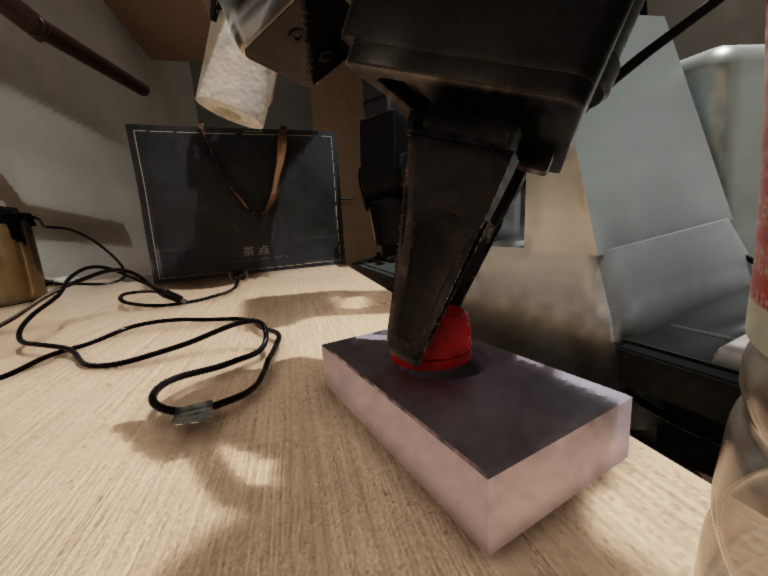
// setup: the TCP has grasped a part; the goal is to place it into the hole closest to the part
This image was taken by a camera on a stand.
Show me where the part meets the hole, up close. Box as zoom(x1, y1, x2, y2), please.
zoom(300, 240, 540, 480)
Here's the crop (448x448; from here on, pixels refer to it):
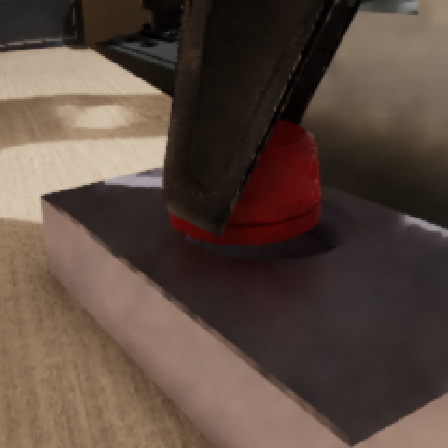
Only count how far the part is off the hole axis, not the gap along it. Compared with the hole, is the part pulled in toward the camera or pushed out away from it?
Pulled in
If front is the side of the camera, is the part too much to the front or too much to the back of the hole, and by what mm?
Too much to the front, 4.0 mm.
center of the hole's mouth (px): [265, 221]
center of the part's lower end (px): [243, 213]
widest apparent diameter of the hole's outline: 175 px
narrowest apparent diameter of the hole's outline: 68 px
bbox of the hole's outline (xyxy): [179, 191, 355, 260]
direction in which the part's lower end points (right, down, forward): [0.07, 0.98, 0.19]
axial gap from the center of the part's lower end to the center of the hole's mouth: 3.5 mm
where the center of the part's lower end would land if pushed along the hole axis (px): [244, 229]
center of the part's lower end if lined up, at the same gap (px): [264, 205]
